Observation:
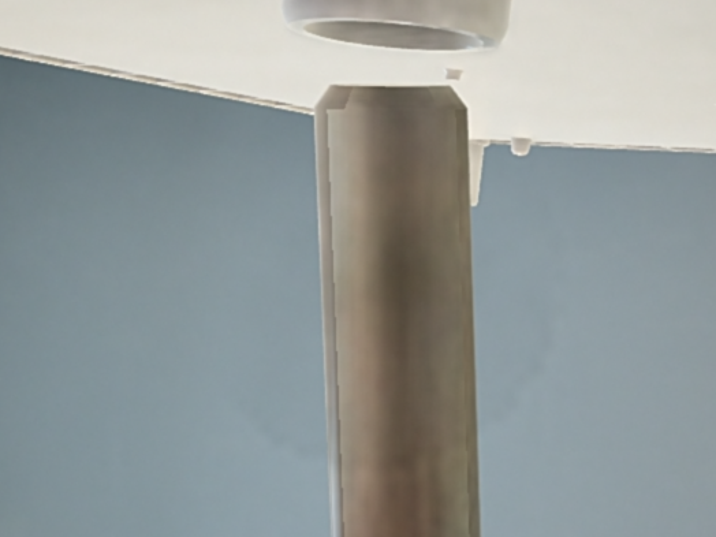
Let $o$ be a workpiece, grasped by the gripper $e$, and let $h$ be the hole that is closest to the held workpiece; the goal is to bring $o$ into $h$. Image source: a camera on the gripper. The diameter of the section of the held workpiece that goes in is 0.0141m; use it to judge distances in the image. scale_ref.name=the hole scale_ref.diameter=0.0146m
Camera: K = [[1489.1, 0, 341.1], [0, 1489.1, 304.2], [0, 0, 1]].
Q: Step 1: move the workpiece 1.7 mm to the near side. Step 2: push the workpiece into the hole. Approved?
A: No. Swing the workpiece's rear end 6° left and 12° to the near side, pivoting on its leading end. Then make that move, and push it straight in.
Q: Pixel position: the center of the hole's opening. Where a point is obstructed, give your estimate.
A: [393, 36]
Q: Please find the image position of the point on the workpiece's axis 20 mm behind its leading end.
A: [390, 298]
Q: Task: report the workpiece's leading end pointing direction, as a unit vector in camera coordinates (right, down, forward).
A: [-0.01, -0.97, -0.24]
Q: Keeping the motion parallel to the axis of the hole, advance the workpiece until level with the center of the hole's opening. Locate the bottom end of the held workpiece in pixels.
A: [393, 38]
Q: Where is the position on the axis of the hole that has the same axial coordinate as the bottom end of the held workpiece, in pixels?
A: [389, 78]
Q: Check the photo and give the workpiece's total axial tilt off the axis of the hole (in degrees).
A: 13
